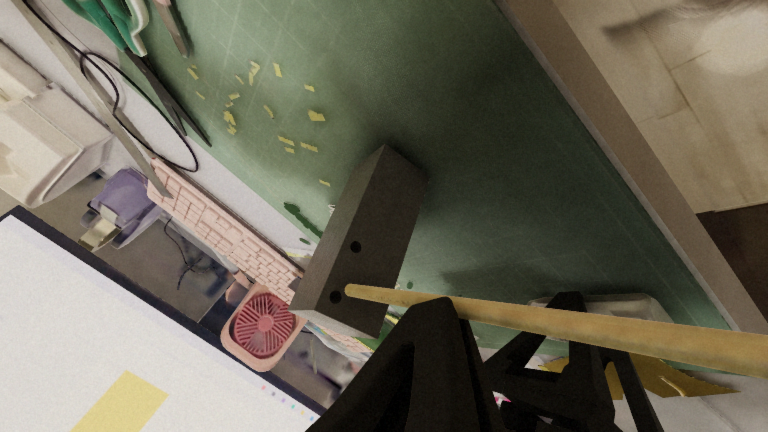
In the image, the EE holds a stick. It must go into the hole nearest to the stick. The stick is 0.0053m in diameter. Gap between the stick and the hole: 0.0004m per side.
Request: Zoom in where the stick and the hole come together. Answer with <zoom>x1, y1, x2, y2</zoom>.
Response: <zoom>290, 240, 390, 340</zoom>
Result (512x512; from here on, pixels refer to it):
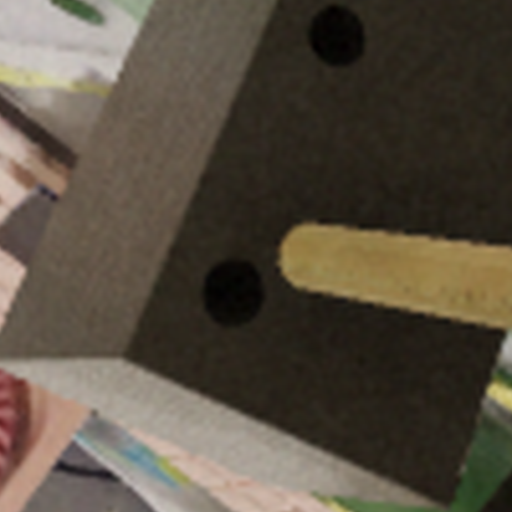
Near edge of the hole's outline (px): (201, 295)
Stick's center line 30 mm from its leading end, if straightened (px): (497, 231)
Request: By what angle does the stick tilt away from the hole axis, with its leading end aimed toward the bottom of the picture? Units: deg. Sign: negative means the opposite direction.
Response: -7
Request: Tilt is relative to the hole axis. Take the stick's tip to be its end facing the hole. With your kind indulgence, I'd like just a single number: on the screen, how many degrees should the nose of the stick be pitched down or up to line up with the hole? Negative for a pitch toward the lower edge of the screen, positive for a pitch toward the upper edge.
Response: -7°
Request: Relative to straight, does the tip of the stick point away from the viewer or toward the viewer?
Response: away
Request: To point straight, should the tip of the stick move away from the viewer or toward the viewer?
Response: toward
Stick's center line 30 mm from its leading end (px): (491, 285)
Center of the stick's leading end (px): (305, 255)
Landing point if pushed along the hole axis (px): (237, 263)
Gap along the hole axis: 13.7 mm
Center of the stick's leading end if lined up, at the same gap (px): (301, 286)
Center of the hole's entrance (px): (233, 292)
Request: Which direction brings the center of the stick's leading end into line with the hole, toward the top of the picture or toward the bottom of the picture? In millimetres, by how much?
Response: Down, 2.5 mm
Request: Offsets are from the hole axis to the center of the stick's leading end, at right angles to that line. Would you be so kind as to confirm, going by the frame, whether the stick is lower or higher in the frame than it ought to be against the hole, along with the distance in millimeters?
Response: Higher, 2.5 mm
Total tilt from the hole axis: 7°
